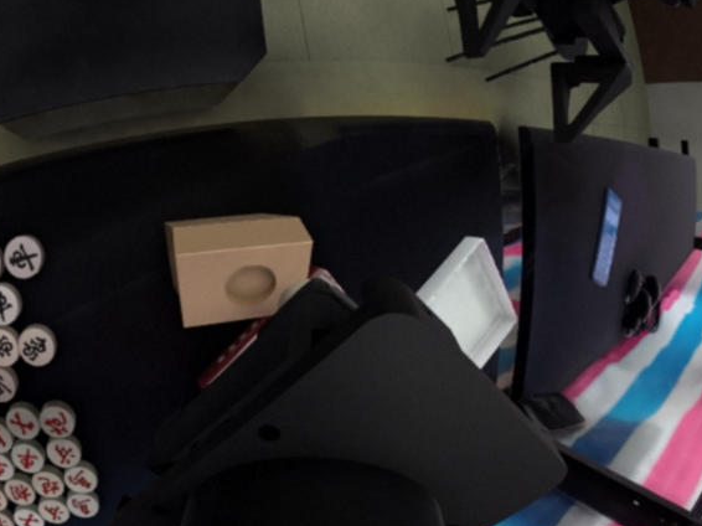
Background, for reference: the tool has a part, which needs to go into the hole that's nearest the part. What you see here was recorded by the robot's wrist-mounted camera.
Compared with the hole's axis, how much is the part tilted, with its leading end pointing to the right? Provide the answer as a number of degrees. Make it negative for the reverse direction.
7
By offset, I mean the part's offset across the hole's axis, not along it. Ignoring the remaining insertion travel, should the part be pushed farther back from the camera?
Yes.
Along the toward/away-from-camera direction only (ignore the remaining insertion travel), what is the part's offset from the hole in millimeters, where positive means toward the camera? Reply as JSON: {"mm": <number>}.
{"mm": 13}
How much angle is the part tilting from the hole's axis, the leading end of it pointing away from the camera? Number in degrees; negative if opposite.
9
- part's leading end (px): [307, 303]
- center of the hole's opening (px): [250, 286]
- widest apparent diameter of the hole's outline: 53 px
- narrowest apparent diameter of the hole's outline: 39 px
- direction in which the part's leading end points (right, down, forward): [-0.18, -0.55, 0.81]
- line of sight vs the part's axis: 38 degrees
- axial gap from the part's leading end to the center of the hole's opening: 38 mm
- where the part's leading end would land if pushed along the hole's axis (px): [283, 253]
